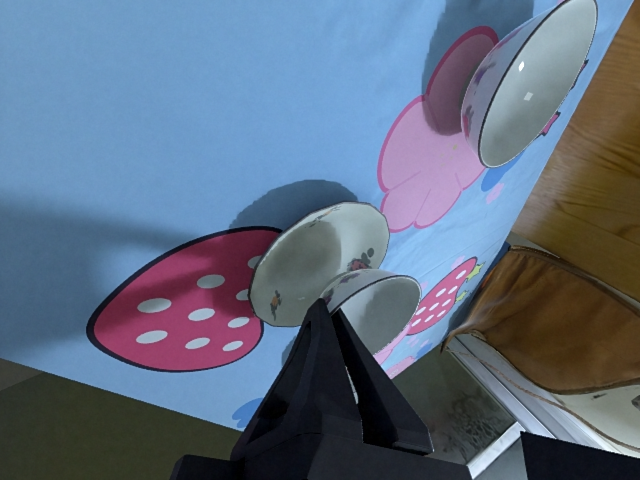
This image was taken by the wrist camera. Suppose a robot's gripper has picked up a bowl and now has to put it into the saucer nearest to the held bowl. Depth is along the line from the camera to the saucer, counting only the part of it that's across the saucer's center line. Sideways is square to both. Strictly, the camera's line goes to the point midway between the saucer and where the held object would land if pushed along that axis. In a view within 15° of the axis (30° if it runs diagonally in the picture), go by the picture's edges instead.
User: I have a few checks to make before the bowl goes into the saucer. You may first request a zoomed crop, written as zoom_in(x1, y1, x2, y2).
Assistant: zoom_in(230, 180, 460, 410)
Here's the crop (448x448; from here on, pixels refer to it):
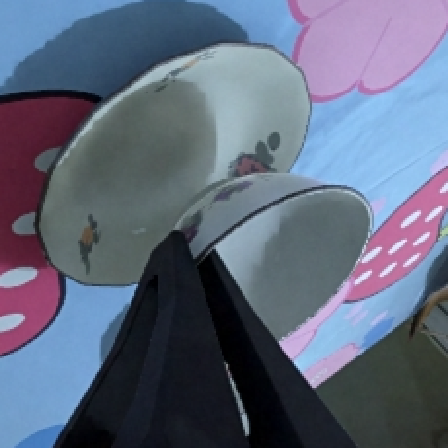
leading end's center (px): [217, 216]
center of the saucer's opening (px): [190, 181]
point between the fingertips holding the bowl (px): [179, 241]
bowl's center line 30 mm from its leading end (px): [259, 273]
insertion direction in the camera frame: [-0.49, -0.57, 0.66]
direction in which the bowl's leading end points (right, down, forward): [-0.44, -0.53, 0.73]
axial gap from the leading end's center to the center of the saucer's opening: 5 mm
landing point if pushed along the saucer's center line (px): [210, 207]
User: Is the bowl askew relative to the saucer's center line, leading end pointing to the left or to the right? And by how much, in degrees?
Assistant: right, 1.2°
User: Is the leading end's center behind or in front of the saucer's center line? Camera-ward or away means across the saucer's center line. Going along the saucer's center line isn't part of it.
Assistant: behind
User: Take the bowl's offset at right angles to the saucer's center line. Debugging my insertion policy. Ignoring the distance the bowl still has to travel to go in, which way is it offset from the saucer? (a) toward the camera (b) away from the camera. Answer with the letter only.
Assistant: b
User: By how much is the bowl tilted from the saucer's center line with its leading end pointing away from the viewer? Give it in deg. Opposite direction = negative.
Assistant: 5.1
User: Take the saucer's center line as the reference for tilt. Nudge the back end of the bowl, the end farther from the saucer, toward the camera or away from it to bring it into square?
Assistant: Away from it
